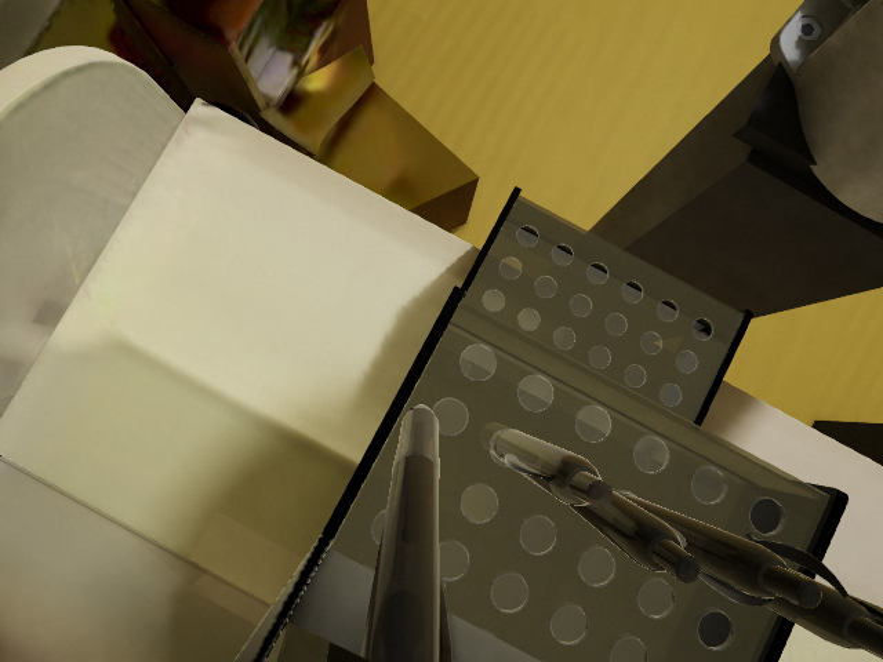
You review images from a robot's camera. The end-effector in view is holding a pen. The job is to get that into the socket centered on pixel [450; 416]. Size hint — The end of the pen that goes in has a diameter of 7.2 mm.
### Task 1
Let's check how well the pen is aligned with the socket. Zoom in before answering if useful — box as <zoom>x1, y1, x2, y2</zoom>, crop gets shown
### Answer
<zoom>350, 350, 490, 490</zoom>
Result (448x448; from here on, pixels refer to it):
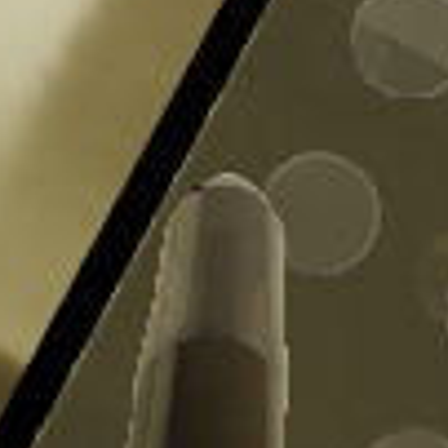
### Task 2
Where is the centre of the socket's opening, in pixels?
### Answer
(320, 213)
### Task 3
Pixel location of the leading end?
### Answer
(228, 189)
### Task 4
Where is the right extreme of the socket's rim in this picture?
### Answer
(377, 213)
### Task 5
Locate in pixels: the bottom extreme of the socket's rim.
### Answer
(320, 271)
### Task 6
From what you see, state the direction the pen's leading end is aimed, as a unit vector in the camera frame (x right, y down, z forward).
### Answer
[0.00, -0.17, 0.99]
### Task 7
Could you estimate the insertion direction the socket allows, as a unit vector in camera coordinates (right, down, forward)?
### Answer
[-0.04, 0.10, 0.99]
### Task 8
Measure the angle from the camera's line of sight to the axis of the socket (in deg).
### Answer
3°
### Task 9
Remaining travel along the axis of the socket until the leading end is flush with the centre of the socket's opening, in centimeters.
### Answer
Unclear from nearly end-on: about 0.00 to 1.20 cm. A side view would settle it.
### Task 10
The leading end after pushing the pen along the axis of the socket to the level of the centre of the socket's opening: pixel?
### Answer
(228, 188)
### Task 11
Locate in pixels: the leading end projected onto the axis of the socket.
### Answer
(322, 214)
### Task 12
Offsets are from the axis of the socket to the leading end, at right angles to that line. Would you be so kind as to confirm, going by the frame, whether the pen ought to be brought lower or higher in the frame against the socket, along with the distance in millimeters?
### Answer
Lower, 2.4 mm
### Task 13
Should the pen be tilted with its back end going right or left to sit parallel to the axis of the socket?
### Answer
right
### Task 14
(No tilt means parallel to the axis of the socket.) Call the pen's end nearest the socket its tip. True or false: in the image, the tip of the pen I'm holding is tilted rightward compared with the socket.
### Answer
True
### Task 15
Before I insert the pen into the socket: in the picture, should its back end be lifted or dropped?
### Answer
Lifted
